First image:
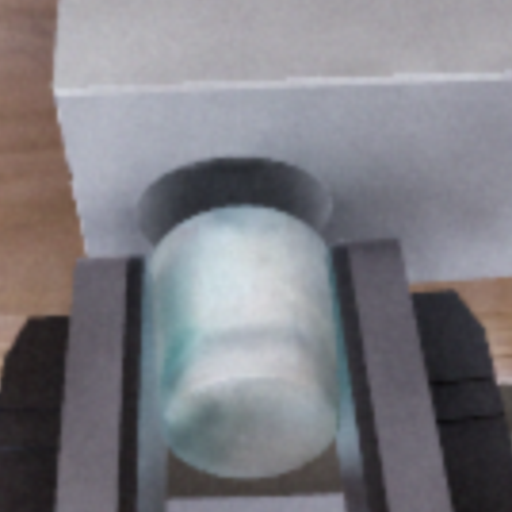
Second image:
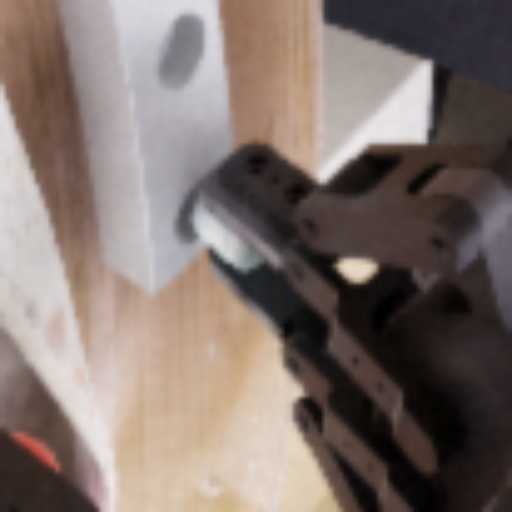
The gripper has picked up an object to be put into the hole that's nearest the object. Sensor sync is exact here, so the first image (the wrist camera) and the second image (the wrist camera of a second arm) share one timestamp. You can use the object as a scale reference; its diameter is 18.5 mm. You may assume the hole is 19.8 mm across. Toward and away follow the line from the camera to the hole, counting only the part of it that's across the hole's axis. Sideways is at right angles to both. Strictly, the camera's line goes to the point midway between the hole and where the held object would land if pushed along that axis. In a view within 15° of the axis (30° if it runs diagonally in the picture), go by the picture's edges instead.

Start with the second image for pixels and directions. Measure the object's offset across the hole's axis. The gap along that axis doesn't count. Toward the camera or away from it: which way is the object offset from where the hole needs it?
Away

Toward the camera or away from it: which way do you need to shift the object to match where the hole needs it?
Toward

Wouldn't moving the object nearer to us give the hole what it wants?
Yes

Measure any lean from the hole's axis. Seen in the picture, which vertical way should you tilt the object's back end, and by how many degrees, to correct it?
Up, 11°

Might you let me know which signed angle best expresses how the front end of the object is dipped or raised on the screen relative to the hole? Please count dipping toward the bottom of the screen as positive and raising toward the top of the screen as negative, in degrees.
-11°

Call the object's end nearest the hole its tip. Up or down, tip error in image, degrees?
Up 11°

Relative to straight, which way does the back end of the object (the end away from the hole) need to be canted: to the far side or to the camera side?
Far side

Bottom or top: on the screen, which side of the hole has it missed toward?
top
